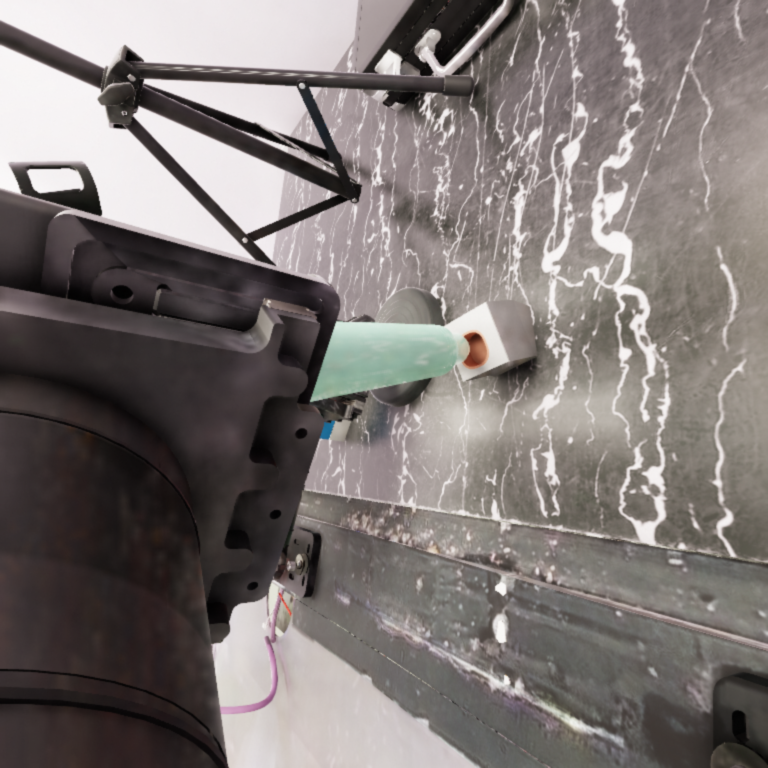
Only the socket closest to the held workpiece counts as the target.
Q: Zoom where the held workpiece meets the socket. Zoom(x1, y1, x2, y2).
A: zoom(320, 260, 510, 450)
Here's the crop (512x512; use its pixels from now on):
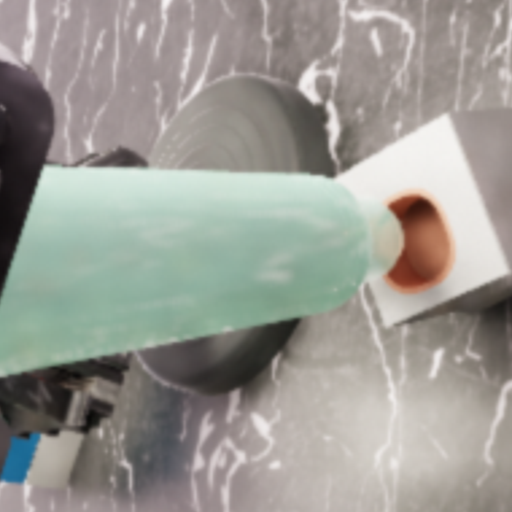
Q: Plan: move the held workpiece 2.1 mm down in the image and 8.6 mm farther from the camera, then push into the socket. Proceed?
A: Not yet. That move goes the wrong way. Swing the held workpiece's rear end 13 degrees farther from the camera, pivoting on its leading end. Move the held workpiece 2.1 mm down in the image and 8.6 mm closer to the camera. Then guide it straight in.
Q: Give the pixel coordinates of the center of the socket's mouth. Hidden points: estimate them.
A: [410, 241]
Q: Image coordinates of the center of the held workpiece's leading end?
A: [375, 239]
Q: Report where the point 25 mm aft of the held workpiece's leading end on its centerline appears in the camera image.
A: [331, 242]
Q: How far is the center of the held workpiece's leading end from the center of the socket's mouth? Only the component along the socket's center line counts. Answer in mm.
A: 2.8 mm
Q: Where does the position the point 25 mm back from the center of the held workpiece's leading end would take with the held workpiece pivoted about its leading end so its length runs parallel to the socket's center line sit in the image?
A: [311, 249]
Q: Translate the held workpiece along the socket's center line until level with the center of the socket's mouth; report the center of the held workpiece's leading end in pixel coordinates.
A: [382, 238]
